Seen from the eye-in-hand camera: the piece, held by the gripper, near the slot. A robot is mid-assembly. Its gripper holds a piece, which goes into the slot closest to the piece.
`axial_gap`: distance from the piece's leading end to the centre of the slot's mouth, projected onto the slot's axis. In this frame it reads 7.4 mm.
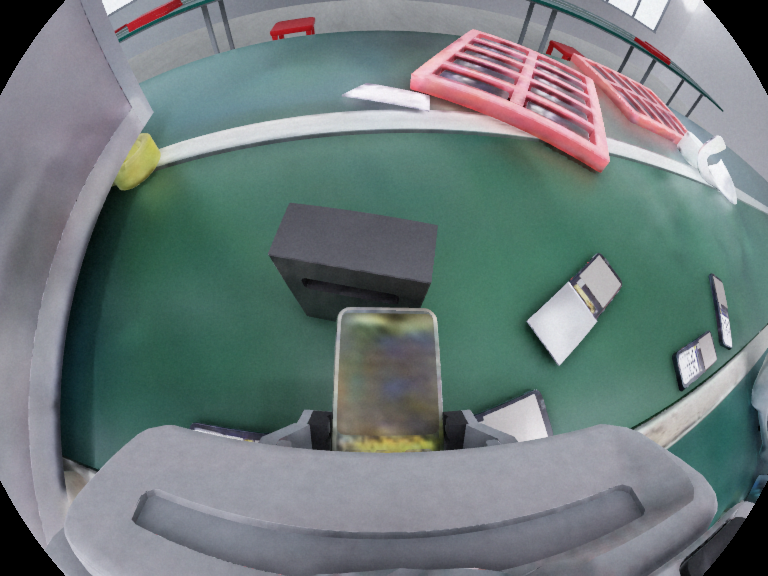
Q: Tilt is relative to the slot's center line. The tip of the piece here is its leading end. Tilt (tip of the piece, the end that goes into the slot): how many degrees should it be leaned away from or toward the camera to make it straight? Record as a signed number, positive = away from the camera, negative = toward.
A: -6°
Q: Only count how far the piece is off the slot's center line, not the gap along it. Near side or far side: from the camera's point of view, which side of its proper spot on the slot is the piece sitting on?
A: Near side
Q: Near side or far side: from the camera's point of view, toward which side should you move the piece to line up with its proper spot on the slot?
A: Far side
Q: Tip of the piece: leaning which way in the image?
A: Left
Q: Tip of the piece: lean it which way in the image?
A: Right
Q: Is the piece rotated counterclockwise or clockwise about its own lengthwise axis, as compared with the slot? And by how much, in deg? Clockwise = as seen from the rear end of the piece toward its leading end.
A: 0°
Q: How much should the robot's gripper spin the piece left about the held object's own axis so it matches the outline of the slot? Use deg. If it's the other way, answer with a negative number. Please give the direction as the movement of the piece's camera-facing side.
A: 0
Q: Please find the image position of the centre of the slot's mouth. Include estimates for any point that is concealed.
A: (349, 291)
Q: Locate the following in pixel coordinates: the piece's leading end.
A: (386, 310)
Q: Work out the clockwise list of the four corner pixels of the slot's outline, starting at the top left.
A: (299, 277), (400, 295), (397, 305), (305, 288)
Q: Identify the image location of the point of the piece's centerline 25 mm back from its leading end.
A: (387, 352)
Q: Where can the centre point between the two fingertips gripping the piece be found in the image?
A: (387, 423)
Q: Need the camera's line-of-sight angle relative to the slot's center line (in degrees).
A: 69
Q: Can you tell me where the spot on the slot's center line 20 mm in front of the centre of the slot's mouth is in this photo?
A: (341, 323)
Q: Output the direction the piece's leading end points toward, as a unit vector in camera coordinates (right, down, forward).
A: [0.00, -0.88, 0.47]
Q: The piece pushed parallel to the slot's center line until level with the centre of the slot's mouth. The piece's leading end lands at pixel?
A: (389, 298)
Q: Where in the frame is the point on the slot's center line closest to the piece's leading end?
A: (346, 303)
